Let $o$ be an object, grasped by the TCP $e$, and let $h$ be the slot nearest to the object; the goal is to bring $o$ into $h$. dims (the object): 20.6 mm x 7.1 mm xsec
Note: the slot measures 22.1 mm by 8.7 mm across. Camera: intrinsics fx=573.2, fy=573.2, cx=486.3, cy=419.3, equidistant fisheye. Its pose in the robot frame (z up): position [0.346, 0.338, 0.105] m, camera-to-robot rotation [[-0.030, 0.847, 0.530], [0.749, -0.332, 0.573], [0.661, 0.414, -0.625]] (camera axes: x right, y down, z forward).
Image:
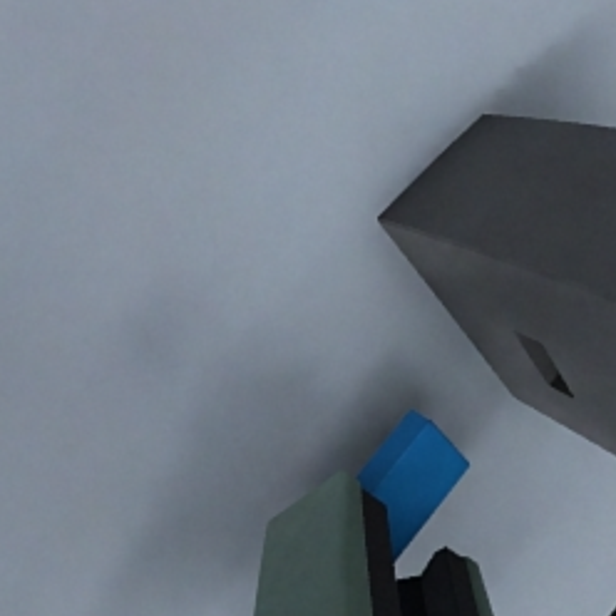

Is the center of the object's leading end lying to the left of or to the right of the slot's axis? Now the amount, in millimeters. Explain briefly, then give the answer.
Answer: Leading end at (442, 437), slot at (545, 365)
Gap along the axis ≈ 25.3 mm
Pushed straight in, it lands at (512, 350)
Its miss has a component of 34.7 px left
Scale that way ≈ 4.51 px/mm
Offset = 34.7 / 4.51 = 7.7 mm
Answer: Left, 7.7 mm

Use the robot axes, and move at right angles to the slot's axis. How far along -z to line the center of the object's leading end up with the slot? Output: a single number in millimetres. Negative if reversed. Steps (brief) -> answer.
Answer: Move right ≈ 7.7 mm, along [0.51, 0.38, 0.77]
Move to the far side ≈ -6.8 mm, along [0.61, 0.46, -0.64]
z: 7.7 × 0.77 + -6.8 × -0.64 = 10.3 mm
Answer: -10.3

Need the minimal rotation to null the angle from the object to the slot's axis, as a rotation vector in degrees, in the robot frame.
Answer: [2, 2, 3]

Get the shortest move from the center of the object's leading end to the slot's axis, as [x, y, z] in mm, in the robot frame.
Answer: [-0.3, -0.2, 10.3]

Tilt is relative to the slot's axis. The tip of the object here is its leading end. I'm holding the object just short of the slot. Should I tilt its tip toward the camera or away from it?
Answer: Toward the camera.

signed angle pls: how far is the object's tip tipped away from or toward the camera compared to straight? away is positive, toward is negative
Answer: +4°

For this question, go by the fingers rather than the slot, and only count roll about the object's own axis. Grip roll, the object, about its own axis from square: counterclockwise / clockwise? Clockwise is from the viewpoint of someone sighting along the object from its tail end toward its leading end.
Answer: Clockwise

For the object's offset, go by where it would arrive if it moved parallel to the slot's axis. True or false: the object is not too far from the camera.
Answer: False

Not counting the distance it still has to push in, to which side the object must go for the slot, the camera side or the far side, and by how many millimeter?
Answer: To the camera side, 6.8 mm.
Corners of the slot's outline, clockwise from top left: (511, 329), (542, 343), (575, 399), (547, 384)
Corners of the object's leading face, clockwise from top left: (410, 406), (432, 420), (472, 465), (451, 452)
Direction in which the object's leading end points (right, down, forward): [0.60, -0.77, 0.21]
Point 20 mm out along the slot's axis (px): (488, 438)
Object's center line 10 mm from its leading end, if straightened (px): (414, 472)
